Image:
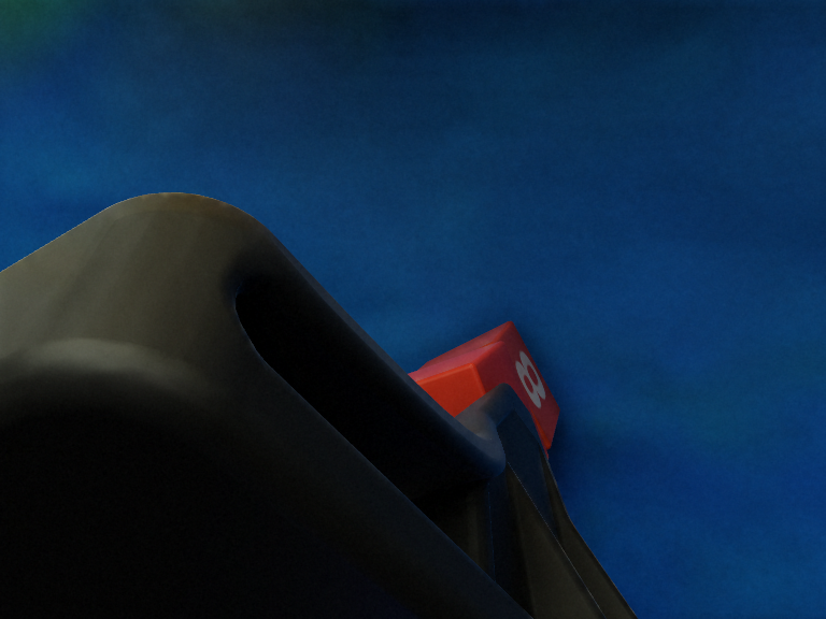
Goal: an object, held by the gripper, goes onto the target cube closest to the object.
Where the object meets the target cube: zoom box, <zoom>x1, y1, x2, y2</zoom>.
<zoom>310, 260, 610, 560</zoom>
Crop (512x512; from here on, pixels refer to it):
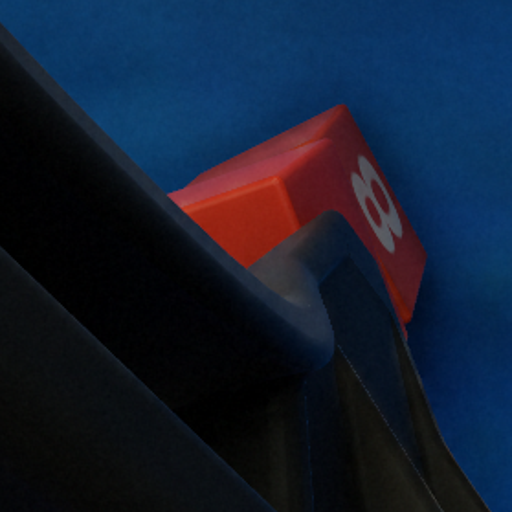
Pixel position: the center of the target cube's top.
[273, 271]
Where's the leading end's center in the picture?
[273, 267]
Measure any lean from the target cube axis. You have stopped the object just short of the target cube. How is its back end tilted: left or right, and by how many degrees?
Left, 3°
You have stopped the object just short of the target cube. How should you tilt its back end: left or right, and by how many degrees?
Right, 3°
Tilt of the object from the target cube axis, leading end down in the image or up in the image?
down
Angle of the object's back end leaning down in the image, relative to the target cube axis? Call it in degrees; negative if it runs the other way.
-4
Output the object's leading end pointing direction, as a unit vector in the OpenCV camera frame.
[0.34, -0.10, 0.94]
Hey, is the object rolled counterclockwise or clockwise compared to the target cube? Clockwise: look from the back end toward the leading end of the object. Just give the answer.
clockwise
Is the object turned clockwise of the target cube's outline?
Yes.
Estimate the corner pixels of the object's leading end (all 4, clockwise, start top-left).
[145, 201], [332, 135], [411, 338], [218, 392]
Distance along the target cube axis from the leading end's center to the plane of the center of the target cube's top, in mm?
4.6 mm
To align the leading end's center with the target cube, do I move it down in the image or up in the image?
down
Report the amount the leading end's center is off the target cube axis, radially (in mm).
2.5
